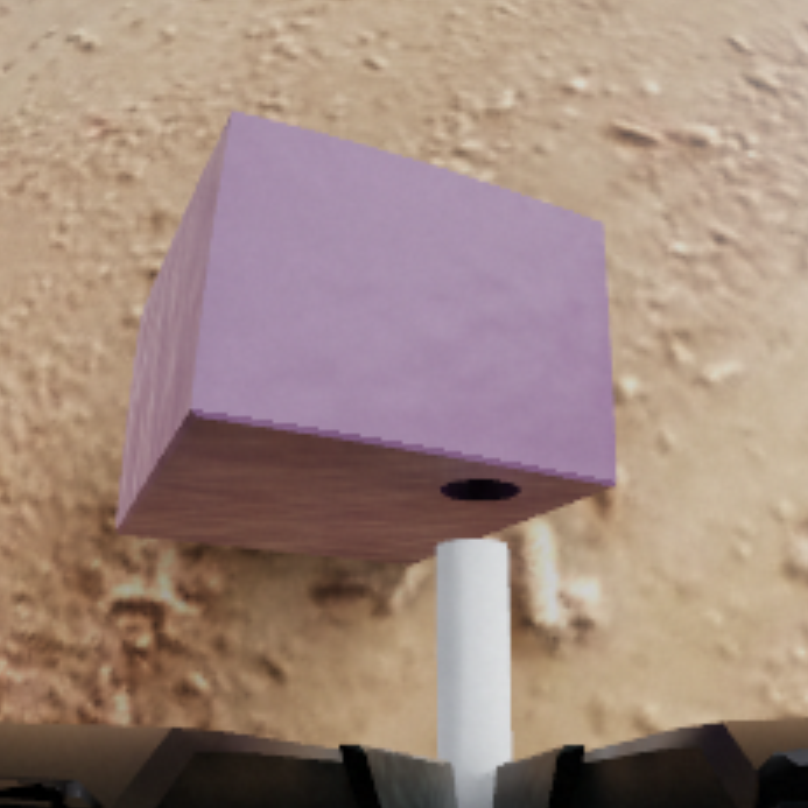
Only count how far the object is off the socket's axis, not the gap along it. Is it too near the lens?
Yes

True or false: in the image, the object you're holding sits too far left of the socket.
True
